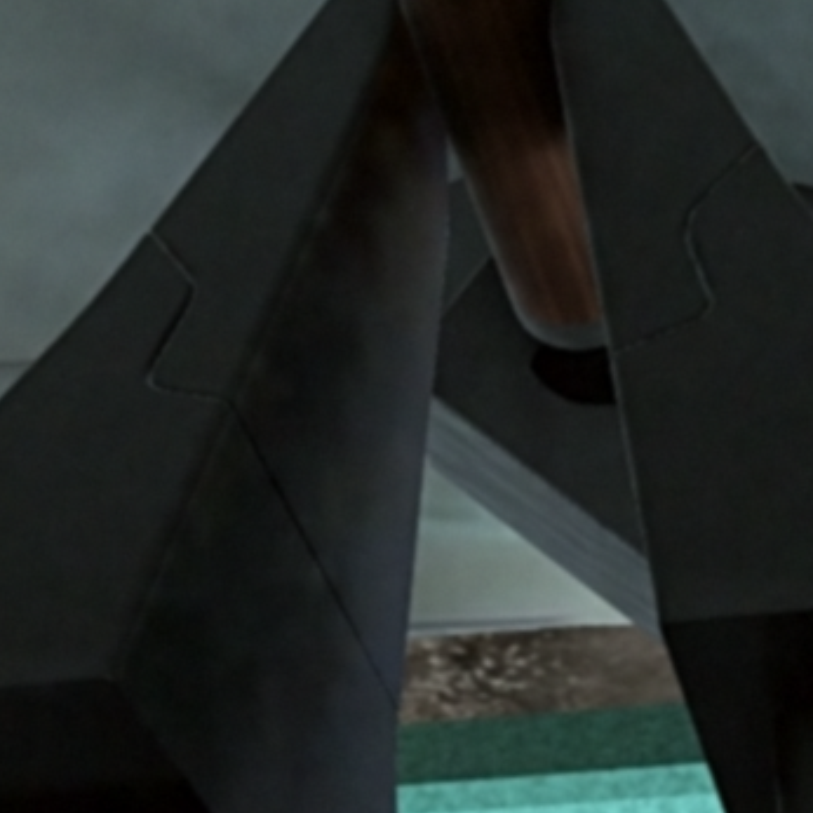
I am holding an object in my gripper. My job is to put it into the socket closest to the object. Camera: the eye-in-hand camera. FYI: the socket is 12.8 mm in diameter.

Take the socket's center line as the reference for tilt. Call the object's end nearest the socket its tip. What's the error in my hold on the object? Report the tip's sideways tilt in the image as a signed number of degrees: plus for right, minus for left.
9.3°
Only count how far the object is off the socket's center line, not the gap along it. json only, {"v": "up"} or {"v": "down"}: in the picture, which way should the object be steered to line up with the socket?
{"v": "down"}
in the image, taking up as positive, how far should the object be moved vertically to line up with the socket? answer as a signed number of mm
-1.5 mm
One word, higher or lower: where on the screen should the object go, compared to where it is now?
lower
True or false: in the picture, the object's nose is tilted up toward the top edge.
False
